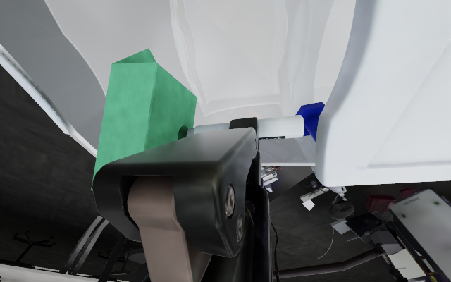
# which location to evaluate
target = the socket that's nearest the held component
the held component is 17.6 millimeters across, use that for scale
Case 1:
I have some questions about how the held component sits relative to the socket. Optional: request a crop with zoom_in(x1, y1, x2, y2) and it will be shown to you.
zoom_in(130, 90, 230, 190)
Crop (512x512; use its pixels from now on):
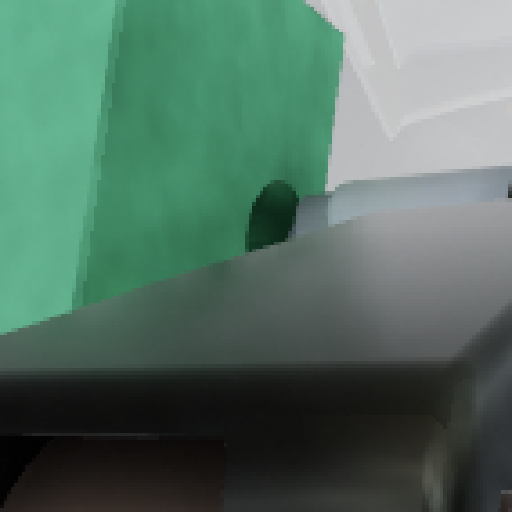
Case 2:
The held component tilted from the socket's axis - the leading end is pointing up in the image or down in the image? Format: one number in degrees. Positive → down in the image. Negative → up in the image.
9
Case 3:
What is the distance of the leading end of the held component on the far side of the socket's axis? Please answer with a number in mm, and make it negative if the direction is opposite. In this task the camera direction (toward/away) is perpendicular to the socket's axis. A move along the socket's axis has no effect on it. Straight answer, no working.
2.3
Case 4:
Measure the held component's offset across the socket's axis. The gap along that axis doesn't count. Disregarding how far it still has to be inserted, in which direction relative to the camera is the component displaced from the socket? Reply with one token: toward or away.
away
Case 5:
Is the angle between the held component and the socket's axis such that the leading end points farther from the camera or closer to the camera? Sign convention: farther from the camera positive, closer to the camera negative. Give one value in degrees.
3
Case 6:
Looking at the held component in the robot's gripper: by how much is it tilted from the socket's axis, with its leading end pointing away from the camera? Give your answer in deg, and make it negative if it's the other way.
3
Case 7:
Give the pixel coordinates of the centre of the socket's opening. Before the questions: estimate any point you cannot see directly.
(276, 235)
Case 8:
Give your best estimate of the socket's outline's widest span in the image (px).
111
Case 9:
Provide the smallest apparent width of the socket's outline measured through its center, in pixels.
56
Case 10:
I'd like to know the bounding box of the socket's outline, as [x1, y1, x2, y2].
[246, 180, 303, 290]
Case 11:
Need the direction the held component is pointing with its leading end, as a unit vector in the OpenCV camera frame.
[-0.95, 0.07, 0.29]
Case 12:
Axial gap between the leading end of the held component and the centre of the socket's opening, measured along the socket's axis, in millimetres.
1.6 mm
